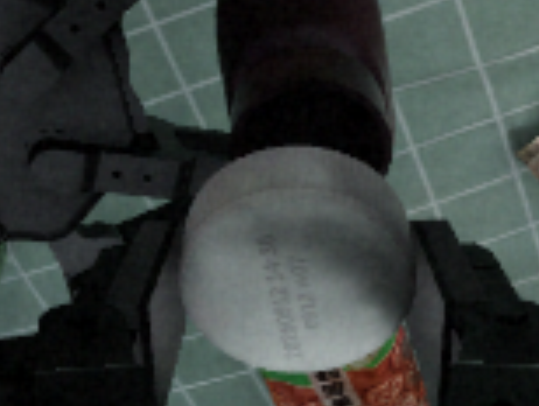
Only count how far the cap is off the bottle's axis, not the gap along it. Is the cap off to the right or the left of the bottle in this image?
The left
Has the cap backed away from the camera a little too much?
Yes
